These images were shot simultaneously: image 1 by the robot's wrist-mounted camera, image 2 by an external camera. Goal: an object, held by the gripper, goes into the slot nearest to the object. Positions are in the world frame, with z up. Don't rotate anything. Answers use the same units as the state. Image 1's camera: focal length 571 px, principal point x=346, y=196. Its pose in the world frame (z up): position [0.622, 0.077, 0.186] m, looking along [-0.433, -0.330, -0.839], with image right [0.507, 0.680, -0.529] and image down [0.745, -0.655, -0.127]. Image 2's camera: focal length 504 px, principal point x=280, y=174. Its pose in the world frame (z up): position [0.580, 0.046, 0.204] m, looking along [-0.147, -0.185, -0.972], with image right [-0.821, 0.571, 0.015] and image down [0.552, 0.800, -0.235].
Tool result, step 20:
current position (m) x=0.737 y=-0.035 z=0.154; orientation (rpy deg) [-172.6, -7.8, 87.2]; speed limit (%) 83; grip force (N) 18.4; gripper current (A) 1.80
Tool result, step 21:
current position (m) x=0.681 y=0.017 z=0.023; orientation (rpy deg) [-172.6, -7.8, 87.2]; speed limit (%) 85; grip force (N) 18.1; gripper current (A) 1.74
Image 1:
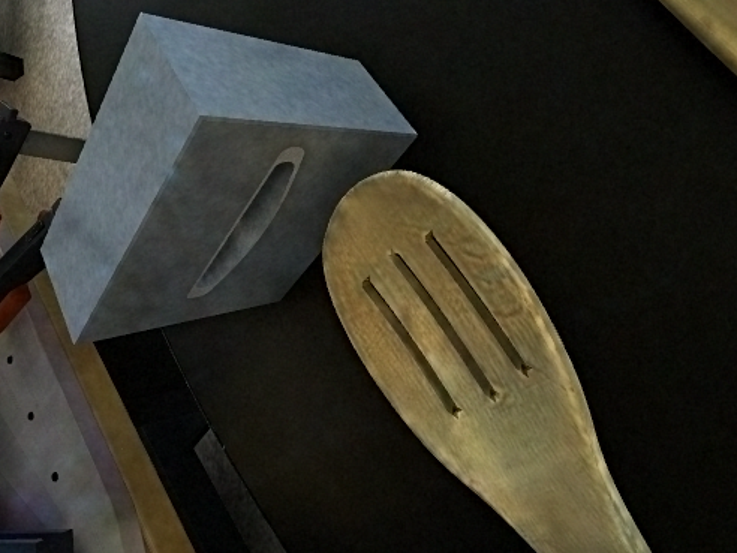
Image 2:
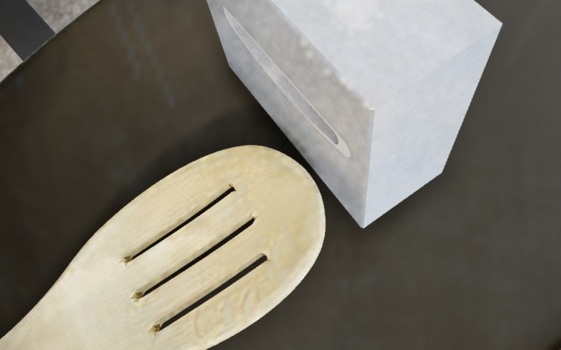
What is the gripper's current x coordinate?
0.681 m
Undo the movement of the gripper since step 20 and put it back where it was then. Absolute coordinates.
x=0.737 y=-0.035 z=0.154
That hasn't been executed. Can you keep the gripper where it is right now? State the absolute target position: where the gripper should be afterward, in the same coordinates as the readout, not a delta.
x=0.681 y=0.017 z=0.023
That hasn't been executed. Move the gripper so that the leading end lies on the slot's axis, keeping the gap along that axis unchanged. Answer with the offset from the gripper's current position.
x=0.000 y=-0.029 z=0.012
